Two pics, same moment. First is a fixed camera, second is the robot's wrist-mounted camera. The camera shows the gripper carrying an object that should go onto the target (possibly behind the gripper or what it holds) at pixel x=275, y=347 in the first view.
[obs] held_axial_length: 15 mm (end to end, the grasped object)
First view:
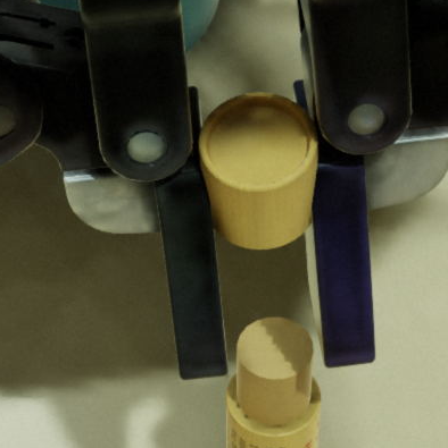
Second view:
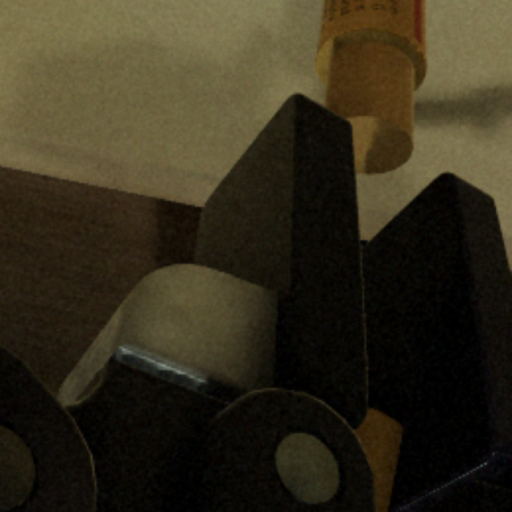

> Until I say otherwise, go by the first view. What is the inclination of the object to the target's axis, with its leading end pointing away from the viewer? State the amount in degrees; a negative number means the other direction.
7.9

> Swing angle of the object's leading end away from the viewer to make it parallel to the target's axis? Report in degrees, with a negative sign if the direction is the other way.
-7.9

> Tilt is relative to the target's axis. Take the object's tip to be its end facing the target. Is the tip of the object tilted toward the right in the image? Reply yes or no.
yes

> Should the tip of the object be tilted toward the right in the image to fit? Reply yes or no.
no

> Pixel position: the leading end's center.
(261, 202)

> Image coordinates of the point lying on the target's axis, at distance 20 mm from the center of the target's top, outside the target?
(278, 267)

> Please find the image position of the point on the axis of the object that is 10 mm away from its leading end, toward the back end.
(259, 162)

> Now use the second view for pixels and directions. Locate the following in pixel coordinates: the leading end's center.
(327, 413)

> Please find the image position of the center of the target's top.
(366, 146)

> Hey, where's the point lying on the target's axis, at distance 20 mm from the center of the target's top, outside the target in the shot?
(356, 292)

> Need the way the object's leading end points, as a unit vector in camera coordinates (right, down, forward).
[0.20, -0.87, 0.44]

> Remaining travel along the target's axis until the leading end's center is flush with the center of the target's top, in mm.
34.4 mm

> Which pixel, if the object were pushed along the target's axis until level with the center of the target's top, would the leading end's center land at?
(350, 137)

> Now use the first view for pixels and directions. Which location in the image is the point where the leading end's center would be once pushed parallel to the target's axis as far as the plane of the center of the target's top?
(258, 347)
